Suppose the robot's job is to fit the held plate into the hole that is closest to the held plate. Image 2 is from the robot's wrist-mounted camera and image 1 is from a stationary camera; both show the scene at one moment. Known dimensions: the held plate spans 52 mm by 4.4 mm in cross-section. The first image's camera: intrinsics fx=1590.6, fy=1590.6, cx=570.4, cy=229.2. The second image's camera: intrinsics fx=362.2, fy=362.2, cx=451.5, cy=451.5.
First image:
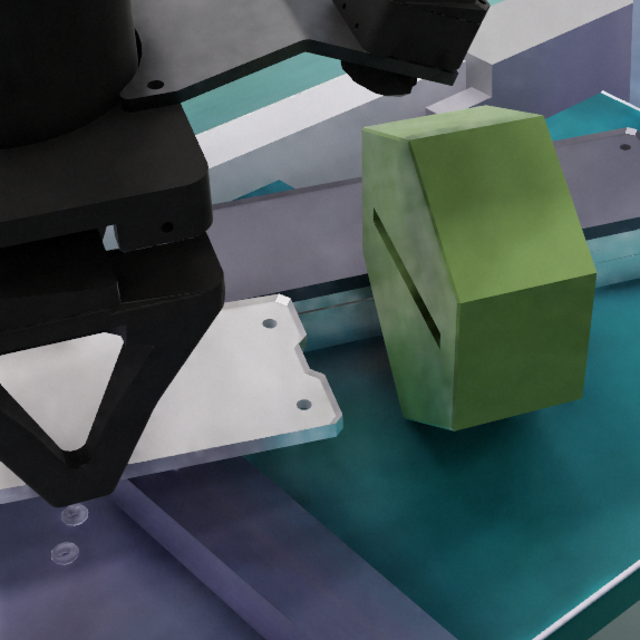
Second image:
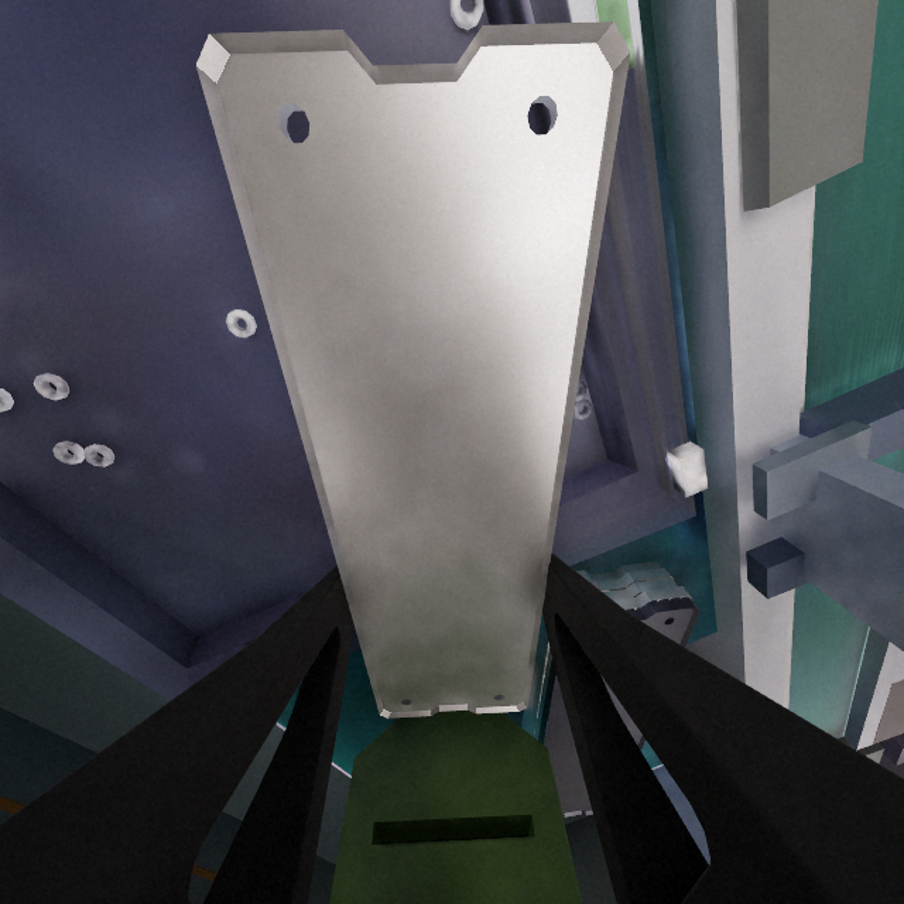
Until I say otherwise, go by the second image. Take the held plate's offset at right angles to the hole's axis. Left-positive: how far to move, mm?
2.3 mm
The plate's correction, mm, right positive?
-2.3 mm
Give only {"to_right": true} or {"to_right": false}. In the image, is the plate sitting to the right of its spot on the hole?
{"to_right": true}
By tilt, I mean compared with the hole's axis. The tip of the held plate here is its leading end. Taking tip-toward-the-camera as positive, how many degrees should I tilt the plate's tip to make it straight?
4 degrees
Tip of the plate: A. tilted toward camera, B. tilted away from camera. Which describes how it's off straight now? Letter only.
B
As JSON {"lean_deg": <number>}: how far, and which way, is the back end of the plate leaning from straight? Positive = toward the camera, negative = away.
{"lean_deg": 4}
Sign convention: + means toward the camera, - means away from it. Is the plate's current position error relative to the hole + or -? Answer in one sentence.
The error is -.
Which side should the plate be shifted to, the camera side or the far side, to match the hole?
The camera side, 24.1 mm.
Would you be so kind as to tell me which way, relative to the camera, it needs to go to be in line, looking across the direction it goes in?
Toward the camera
